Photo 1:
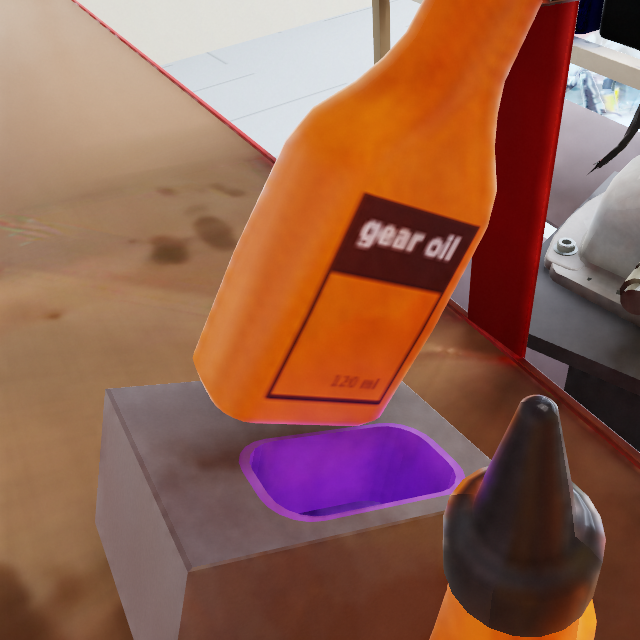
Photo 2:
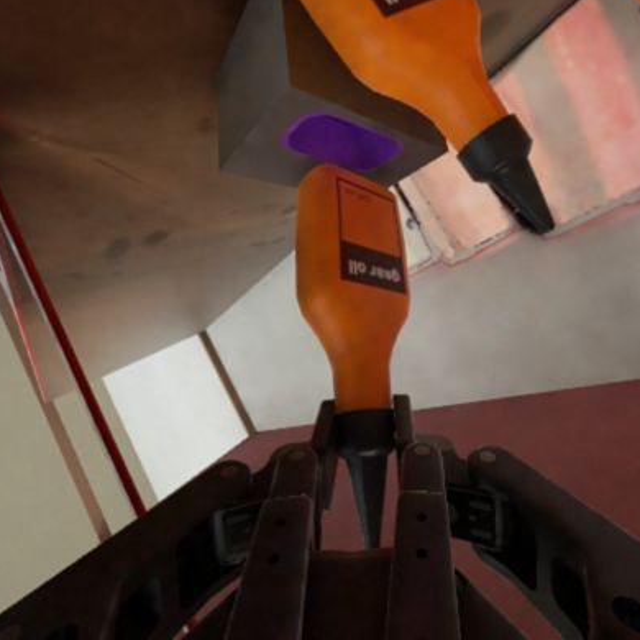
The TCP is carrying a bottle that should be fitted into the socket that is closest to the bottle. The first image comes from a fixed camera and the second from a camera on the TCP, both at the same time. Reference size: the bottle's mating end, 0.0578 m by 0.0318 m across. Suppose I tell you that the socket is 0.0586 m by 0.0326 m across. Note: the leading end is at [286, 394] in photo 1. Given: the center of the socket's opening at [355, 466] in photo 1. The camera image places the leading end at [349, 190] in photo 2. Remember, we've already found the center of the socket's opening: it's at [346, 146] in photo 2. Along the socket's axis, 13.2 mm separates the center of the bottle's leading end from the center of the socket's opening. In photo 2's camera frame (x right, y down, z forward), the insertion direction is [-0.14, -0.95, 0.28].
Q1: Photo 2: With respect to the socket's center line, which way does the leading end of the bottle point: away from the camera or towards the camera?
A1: Away
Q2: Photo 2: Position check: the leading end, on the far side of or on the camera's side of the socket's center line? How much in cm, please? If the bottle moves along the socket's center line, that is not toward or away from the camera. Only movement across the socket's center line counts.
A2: 2.44 cm to the far side
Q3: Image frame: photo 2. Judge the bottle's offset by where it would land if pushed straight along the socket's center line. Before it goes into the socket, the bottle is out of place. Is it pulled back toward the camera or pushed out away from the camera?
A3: Pushed out
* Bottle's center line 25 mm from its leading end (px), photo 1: [322, 321]
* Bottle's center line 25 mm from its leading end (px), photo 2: [351, 227]
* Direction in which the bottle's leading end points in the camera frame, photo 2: [-0.09, -0.86, 0.50]
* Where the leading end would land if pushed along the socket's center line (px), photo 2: [346, 169]
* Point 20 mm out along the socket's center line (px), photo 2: [350, 181]
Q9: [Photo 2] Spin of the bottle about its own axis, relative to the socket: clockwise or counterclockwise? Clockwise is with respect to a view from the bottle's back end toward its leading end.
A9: Counterclockwise
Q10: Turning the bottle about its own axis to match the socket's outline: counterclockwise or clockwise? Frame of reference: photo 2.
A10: Clockwise
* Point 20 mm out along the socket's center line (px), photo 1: [371, 404]
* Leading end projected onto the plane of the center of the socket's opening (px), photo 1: [278, 433]
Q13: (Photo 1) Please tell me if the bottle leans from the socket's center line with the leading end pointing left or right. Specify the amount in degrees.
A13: 14 deg left
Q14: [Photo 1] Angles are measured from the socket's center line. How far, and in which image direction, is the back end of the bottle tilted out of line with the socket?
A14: 14° to the right
